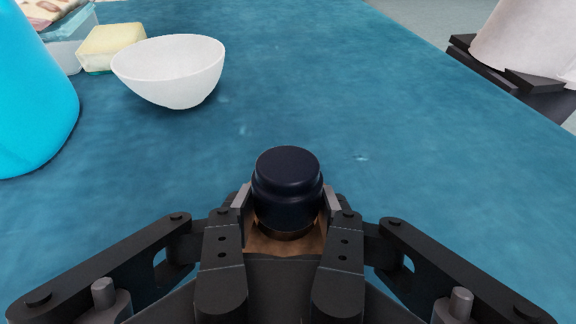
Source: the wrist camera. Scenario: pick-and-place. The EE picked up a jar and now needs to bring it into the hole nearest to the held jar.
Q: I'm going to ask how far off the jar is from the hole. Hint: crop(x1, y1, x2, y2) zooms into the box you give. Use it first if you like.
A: crop(210, 140, 370, 300)
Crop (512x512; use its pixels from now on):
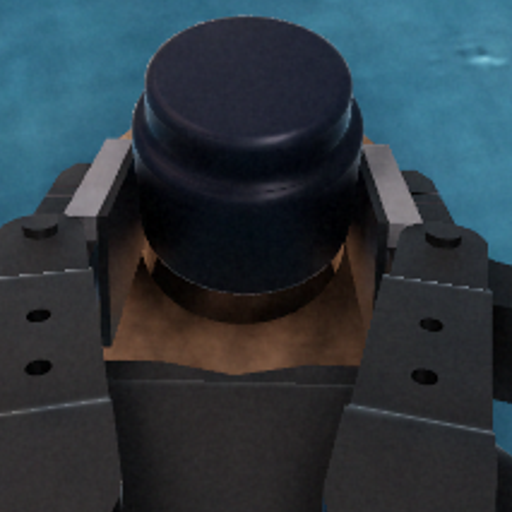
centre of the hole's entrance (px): (242, 229)
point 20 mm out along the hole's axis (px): (242, 169)
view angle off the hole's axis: 33°
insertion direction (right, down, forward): [0.00, 0.70, 0.72]
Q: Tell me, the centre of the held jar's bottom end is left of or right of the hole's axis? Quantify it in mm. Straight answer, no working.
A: right, 0.6 mm
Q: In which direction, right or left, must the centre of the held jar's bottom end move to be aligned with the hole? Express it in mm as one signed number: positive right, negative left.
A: -0.6
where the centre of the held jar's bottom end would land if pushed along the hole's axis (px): (246, 239)
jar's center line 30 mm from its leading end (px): (248, 92)
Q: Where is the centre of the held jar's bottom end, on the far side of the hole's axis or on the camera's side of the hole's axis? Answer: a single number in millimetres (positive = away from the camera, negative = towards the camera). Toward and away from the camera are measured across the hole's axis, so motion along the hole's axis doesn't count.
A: -2.4
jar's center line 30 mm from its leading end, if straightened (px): (245, 109)
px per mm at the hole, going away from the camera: 4.2
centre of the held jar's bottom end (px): (245, 213)
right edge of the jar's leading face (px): (348, 213)
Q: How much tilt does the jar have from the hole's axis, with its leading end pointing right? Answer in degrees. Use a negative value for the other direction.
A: -1
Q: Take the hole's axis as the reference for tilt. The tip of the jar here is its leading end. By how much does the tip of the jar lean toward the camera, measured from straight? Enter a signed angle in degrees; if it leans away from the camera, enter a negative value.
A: 8°
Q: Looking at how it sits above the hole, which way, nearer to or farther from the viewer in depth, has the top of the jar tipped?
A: Away from the viewer
